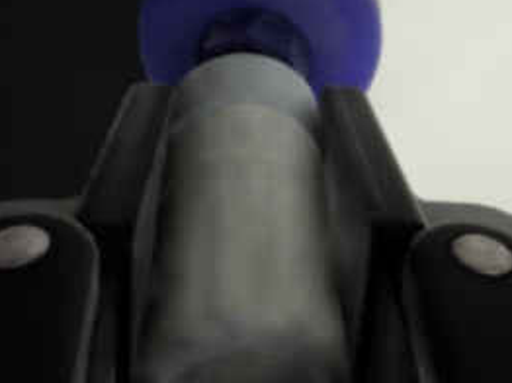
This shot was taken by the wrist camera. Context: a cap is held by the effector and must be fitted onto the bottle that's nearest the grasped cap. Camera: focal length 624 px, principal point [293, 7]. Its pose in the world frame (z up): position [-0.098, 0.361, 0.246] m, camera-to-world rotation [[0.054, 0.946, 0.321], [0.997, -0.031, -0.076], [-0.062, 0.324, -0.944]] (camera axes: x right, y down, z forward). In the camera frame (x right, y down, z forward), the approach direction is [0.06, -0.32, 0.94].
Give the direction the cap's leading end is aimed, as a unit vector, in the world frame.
[0.01, -0.14, -0.99]

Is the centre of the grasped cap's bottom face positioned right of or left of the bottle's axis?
Right

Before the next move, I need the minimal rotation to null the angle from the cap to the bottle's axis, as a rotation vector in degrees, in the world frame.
[8, 0, 0]

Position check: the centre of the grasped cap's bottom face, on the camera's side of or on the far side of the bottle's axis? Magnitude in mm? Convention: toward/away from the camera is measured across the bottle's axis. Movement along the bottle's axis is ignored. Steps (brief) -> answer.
Leading end at [242, 124], bottle at [243, 90]
Gap along the axis ≈ 4.5 mm
Pushed straight on, it lands at [246, 110]
Its miss has a component of 18.6 px away from the camera
Scale that way ≈ 5.33 px/mm
Offset = 18.6 / 5.33 = 3.5 mm
Answer: 3.5 mm to the far side

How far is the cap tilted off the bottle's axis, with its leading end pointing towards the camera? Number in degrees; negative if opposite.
-3

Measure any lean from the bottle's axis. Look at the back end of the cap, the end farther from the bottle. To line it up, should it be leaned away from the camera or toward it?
Away
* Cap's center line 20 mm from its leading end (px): [242, 198]
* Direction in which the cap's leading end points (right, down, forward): [-0.08, -0.31, 0.95]
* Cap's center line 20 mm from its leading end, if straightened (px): [221, 200]
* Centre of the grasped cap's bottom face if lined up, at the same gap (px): [240, 103]
